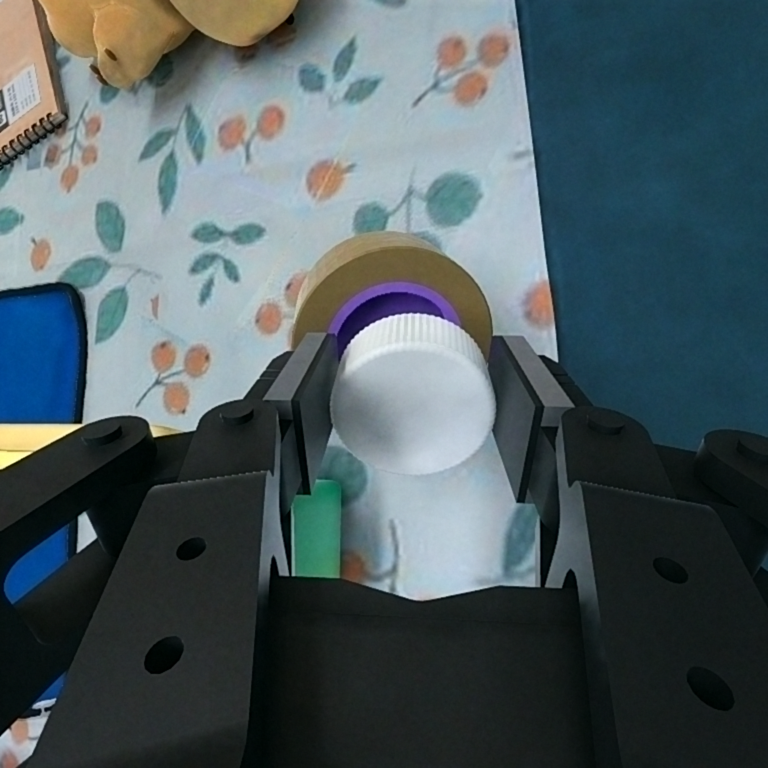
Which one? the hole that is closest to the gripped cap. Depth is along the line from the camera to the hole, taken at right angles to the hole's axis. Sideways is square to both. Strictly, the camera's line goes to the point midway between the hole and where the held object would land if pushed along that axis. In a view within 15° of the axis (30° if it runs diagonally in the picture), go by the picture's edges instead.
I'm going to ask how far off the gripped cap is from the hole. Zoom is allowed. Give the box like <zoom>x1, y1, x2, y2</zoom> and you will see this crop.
<zoom>250, 210, 520, 480</zoom>
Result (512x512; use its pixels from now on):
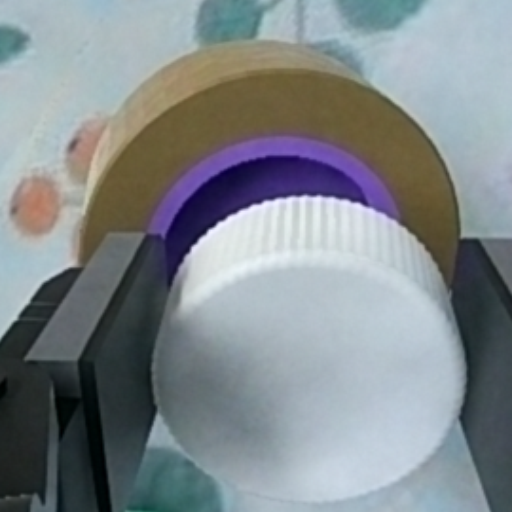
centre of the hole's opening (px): (275, 268)
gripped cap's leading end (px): (306, 326)
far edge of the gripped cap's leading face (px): (347, 428)
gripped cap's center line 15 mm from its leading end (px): (306, 388)
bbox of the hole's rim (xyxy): [159, 155, 387, 366]
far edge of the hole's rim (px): (311, 357)
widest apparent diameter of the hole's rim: 232 px
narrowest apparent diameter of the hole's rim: 206 px
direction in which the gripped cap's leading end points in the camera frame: [0.06, -0.54, 0.84]
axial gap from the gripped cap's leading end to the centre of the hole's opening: 27.9 mm
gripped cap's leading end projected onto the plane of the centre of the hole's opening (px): (275, 249)
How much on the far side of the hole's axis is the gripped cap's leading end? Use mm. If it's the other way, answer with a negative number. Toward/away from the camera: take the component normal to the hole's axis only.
-3.5
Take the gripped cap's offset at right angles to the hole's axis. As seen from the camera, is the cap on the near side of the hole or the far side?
near
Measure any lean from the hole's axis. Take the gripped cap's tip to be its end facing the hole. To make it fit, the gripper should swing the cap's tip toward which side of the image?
Left
